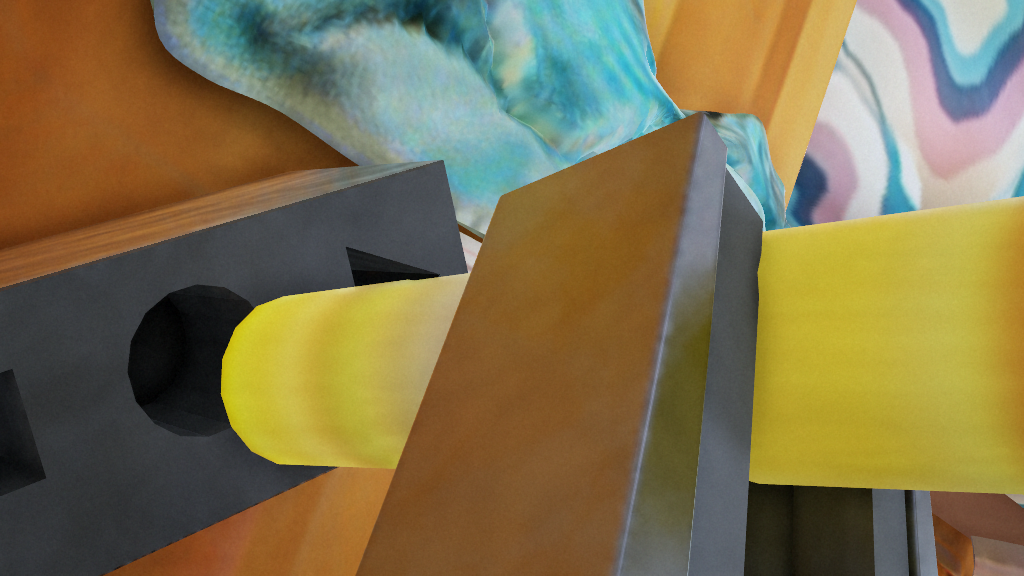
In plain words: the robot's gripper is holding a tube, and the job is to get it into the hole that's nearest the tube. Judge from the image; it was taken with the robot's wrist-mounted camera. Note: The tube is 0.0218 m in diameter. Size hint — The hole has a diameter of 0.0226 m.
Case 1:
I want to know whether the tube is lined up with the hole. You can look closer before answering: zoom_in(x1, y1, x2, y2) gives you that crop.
zoom_in(30, 160, 440, 570)
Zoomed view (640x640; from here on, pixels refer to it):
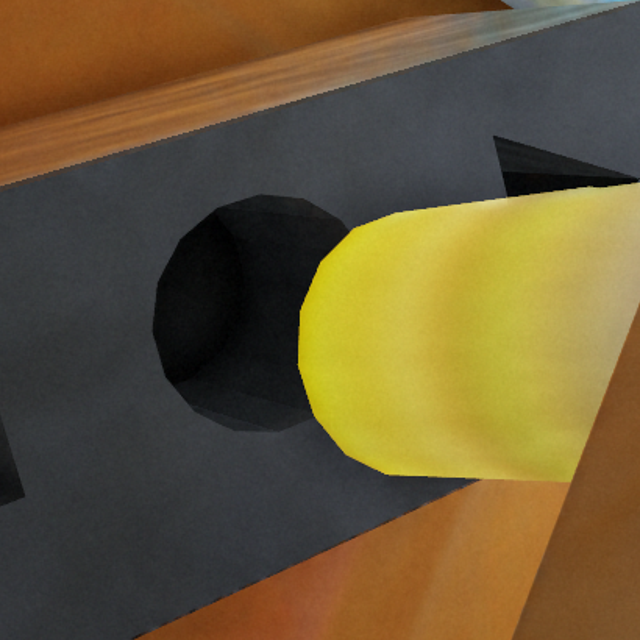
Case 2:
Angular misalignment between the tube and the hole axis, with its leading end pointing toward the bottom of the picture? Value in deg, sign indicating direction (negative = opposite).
8
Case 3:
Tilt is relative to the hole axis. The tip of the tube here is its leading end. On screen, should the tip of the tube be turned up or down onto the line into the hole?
up
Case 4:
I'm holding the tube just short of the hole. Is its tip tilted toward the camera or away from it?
Toward the camera.
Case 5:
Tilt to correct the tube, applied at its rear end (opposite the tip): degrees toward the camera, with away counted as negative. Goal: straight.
4°
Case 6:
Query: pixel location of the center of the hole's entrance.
(269, 313)
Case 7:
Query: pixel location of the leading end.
(410, 343)
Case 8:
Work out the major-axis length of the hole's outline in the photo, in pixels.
243 px
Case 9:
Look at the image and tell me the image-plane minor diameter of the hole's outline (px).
220 px
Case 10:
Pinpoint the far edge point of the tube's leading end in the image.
(513, 365)
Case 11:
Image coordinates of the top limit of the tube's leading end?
(428, 215)
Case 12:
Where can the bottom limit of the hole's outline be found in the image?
(242, 432)
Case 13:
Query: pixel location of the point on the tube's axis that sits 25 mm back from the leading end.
(601, 334)
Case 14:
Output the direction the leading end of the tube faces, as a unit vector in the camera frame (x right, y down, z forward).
[-0.71, 0.08, 0.70]
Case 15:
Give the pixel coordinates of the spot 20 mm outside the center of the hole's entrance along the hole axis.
(368, 333)
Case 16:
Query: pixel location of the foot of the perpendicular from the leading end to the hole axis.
(407, 341)
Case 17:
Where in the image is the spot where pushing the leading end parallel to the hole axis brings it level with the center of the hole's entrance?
(271, 315)
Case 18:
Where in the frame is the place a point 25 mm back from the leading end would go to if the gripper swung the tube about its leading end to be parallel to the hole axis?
(576, 377)
